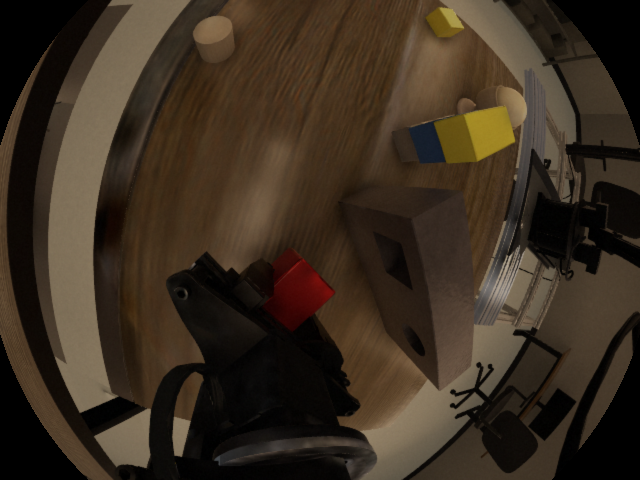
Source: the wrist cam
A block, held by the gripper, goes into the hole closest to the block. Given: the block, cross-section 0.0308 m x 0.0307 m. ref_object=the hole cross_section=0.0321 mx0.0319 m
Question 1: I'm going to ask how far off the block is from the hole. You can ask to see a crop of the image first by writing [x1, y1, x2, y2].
[240, 110, 490, 360]
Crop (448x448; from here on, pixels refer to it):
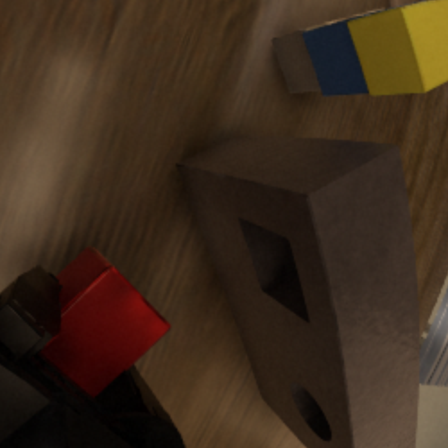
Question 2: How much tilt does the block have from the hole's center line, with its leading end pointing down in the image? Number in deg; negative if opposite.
-17
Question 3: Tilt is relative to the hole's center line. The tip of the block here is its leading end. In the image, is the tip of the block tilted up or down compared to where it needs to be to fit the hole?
up
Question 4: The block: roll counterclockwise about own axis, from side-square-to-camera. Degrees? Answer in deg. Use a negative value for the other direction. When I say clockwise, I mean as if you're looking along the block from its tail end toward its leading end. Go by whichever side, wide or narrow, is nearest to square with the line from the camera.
-24
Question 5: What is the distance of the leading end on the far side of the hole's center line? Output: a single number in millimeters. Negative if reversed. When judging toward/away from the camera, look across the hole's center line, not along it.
10.1
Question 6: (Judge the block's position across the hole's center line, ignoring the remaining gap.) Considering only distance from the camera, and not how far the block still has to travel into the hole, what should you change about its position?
Move it closer to the camera
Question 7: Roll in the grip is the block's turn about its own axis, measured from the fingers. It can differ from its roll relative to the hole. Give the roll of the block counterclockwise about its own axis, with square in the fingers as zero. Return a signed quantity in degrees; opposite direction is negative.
-5
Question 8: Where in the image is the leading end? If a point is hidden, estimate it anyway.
x=129, y=283
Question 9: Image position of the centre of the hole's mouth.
x=273, y=268
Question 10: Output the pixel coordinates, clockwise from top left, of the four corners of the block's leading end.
x=90, y=243, x=112, y=263, x=173, y=327, x=142, y=298
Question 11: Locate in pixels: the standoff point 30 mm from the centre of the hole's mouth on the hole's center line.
x=195, y=311
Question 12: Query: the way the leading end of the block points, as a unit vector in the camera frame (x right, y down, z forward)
[0.72, -0.68, 0.13]
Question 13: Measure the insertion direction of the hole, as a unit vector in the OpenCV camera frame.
[0.89, -0.44, 0.14]
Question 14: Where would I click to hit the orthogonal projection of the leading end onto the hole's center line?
x=157, y=332
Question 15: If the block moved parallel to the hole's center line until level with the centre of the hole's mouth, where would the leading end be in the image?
x=239, y=226
